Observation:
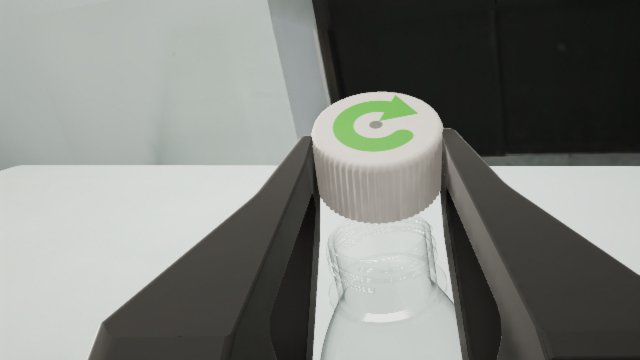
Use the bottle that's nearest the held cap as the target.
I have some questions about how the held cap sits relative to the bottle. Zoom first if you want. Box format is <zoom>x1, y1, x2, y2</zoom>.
<zoom>260, 60, 490, 290</zoom>
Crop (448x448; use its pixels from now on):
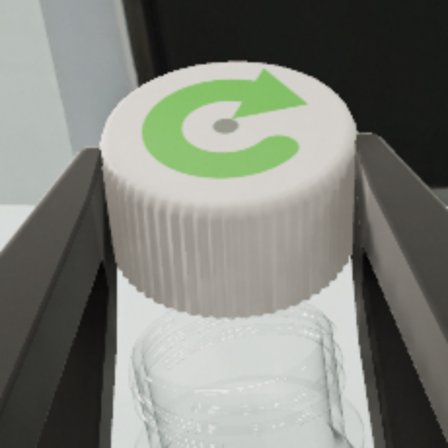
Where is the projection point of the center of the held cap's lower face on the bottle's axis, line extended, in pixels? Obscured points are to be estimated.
(212, 234)
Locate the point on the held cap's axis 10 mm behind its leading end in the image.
(228, 171)
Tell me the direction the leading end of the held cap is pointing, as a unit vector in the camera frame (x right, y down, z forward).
[0.11, 0.75, 0.65]
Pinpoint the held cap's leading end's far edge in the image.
(221, 159)
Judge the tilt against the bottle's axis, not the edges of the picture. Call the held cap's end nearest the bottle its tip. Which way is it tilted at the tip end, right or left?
left
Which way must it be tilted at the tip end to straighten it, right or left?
right
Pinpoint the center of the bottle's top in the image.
(230, 338)
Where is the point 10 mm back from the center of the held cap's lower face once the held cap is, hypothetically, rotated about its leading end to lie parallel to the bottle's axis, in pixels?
(220, 161)
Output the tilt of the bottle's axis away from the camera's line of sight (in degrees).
61
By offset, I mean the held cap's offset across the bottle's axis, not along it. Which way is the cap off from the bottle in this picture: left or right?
right
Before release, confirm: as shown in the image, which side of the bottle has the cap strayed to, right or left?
Right
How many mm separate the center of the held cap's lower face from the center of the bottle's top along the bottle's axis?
15.6 mm
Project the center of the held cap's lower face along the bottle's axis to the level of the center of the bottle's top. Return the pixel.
(248, 336)
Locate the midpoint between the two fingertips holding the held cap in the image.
(228, 180)
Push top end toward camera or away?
away
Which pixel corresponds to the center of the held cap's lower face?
(231, 232)
